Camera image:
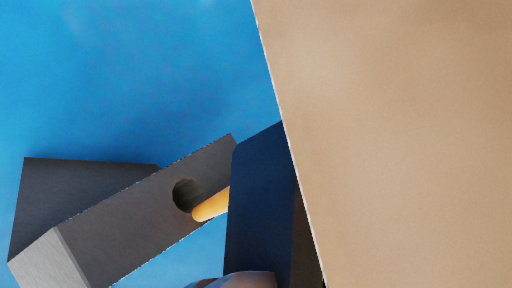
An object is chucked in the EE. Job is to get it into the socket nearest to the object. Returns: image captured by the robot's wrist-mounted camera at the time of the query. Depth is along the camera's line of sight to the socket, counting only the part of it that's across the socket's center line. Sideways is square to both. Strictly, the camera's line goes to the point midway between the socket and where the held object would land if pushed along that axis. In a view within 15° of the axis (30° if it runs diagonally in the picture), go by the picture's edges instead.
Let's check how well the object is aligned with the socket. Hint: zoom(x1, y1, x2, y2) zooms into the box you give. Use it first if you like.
zoom(160, 130, 300, 270)
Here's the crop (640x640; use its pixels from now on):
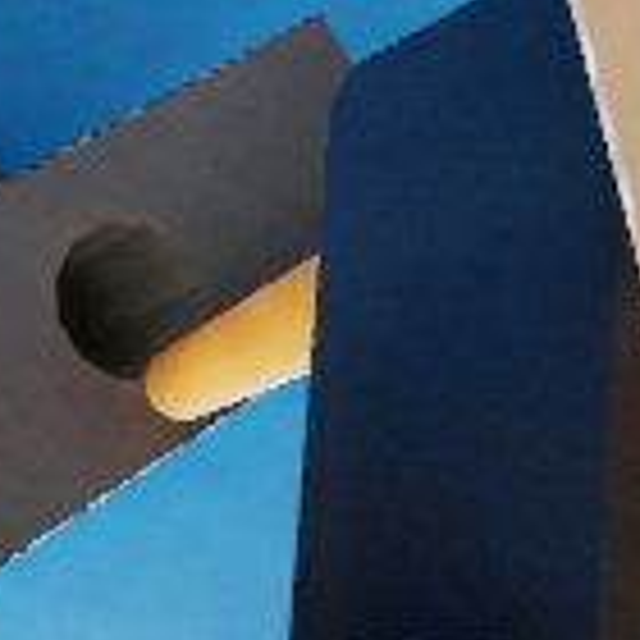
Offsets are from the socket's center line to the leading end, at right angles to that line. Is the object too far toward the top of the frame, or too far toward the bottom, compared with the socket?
Too far toward the bottom
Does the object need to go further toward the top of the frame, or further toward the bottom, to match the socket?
Further toward the top
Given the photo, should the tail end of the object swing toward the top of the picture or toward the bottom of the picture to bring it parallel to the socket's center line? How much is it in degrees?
Down, 0.7 degrees
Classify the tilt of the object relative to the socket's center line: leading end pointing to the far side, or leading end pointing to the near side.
Near side
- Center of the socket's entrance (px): (130, 300)
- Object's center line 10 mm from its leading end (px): (271, 336)
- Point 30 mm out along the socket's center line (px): (430, 136)
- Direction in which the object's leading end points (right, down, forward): [-0.58, 0.35, 0.73]
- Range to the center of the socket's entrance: 13.8 cm
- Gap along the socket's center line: 1 mm
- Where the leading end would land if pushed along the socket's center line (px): (164, 390)
